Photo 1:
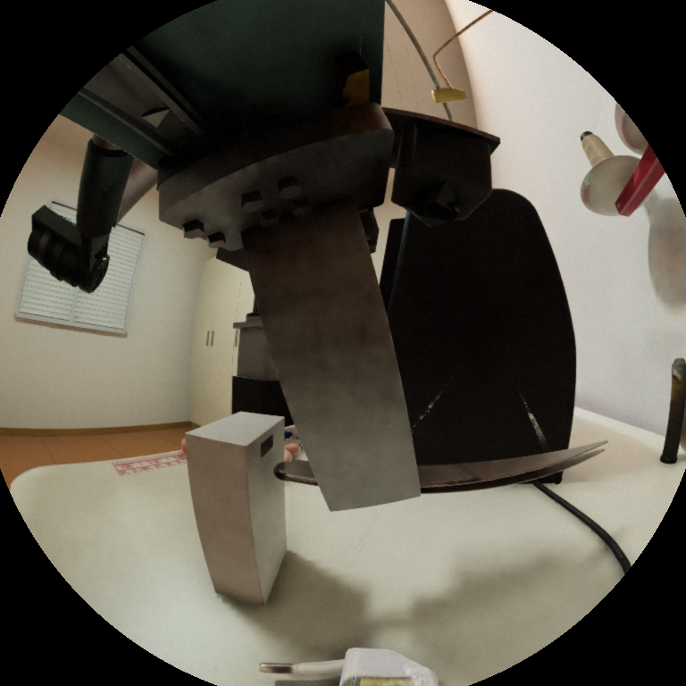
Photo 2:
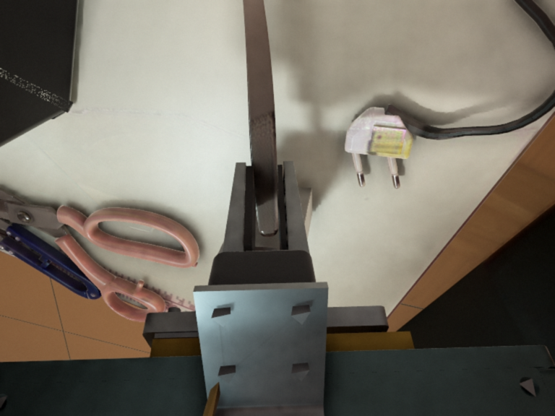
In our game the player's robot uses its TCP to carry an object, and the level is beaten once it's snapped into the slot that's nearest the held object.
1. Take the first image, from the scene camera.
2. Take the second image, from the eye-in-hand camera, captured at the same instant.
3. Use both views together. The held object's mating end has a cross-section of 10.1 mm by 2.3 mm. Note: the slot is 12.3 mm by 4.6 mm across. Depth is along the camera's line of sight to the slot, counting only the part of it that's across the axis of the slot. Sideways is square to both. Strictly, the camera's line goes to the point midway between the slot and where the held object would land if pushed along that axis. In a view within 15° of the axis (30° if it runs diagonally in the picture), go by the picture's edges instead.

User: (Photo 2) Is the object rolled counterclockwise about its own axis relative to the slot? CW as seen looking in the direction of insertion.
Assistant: Yes
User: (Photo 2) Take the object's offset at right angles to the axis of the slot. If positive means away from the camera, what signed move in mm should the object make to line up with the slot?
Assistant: -6 mm
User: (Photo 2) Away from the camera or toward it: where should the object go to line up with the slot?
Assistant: Toward it
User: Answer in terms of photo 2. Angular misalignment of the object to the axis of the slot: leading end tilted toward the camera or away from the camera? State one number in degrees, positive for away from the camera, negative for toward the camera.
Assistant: -1
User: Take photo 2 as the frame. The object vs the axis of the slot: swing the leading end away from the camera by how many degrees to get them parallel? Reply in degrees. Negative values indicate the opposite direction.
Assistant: 1
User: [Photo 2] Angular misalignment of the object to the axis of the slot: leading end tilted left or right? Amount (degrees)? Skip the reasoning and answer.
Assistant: 0°
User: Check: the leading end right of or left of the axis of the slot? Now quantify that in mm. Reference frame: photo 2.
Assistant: Right, 3 mm
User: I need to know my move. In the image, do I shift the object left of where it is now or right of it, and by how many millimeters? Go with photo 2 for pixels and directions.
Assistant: Left of it, 3 mm
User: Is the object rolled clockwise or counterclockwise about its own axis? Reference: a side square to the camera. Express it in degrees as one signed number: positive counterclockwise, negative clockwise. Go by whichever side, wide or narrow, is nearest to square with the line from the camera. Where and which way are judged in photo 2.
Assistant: -2
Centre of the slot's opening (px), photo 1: [267, 445]
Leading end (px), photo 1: [274, 467]
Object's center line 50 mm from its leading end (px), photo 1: [436, 477]
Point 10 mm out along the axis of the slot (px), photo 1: [298, 449]
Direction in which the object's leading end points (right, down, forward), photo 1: [-1.00, -0.07, 0.04]
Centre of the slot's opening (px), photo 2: [263, 250]
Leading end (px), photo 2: [268, 237]
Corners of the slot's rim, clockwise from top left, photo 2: [252, 246], [277, 248], [275, 254], [249, 252]
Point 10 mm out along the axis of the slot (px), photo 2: [262, 233]
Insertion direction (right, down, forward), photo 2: [0.06, 0.84, 0.54]
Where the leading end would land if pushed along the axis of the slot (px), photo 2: [269, 241]
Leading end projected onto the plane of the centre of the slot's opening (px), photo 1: [266, 466]
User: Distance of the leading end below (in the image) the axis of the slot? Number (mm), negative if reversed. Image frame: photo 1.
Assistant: 7
